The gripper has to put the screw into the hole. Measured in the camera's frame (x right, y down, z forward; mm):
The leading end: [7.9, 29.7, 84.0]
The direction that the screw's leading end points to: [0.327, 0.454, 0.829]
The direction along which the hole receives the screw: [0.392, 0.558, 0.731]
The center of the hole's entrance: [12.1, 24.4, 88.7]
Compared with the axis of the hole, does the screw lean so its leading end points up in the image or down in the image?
Up

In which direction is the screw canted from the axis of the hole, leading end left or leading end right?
Left

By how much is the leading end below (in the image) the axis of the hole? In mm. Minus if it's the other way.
7.1

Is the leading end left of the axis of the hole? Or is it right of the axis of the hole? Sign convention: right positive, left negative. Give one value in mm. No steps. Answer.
-3.7
